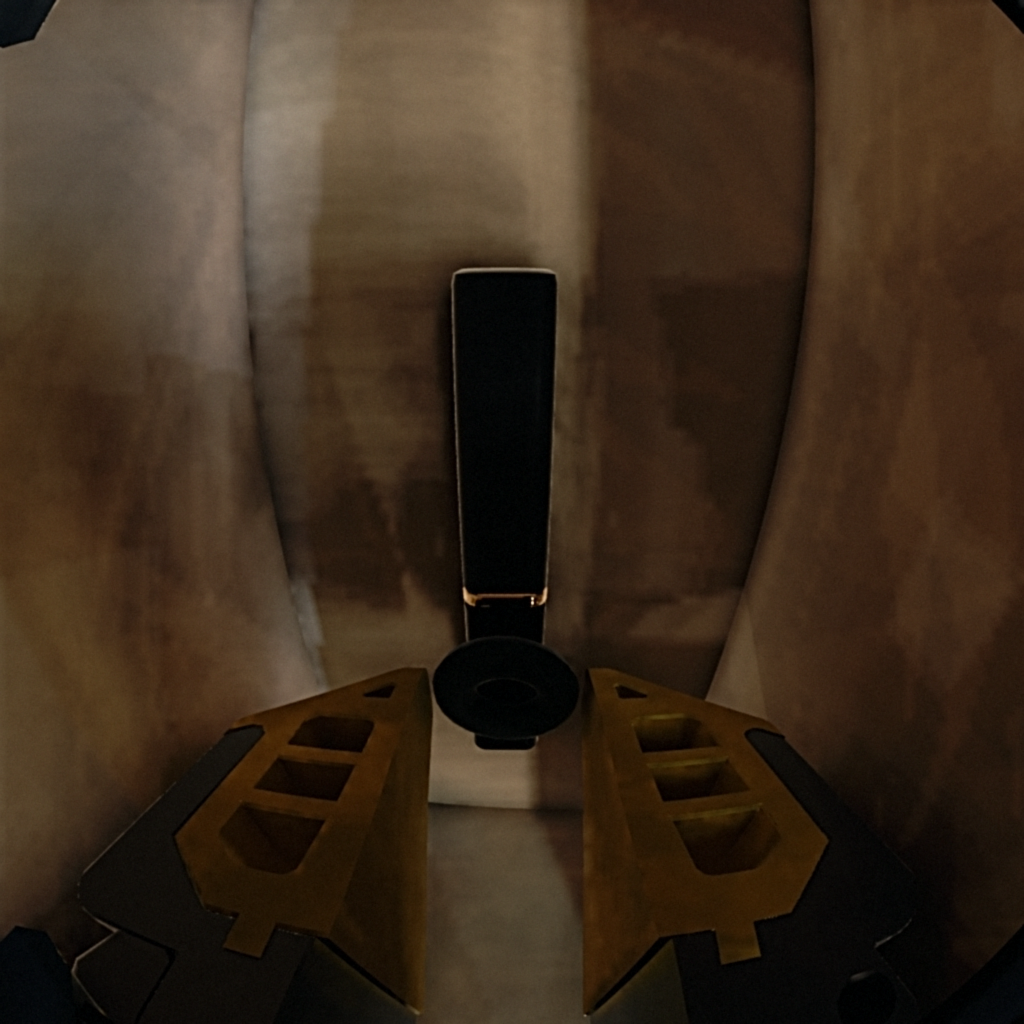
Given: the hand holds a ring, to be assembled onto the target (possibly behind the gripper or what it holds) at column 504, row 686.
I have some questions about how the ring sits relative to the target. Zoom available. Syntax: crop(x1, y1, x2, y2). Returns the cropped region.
crop(340, 460, 710, 830)
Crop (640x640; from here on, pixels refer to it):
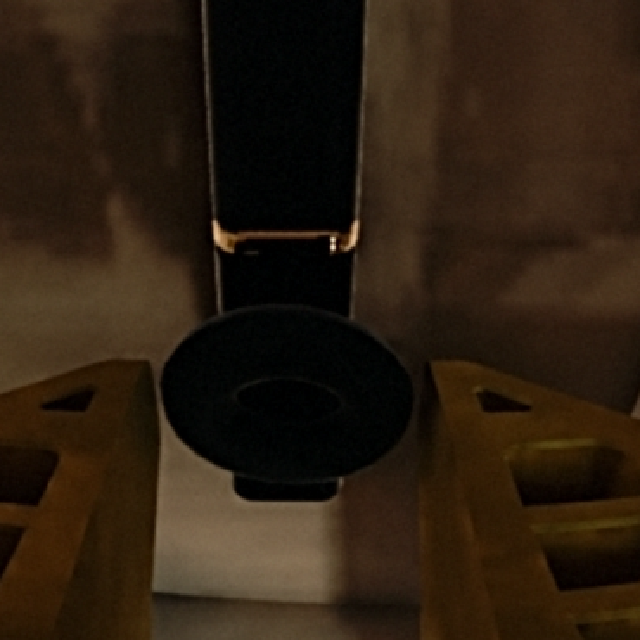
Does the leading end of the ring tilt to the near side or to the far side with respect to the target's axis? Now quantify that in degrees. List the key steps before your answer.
If it were straight, the ring would be seen about 46° from end-on
It's seen about 52° from end-on
Its back end leans 52 - 46 = 6° to the far side, so its leading end points to the near side
Final answer: 6° to the near side
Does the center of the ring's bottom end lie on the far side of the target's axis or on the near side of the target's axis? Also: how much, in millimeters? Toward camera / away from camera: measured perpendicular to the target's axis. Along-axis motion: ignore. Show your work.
Leading end at (288, 377), target at (285, 392)
Gap along the axis ≈ 4.3 mm
Pushed straight on, it lands at (289, 350)
Its miss has a component of 41.9 px to the near side
Scale that way ≈ 6.08 px/mm
Offset = 41.9 / 6.08 = 6.9 mm
Final answer: 6.9 mm to the near side
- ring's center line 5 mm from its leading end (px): (287, 415)
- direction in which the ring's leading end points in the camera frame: [0.01, -0.55, 0.84]
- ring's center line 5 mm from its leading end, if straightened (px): (287, 412)
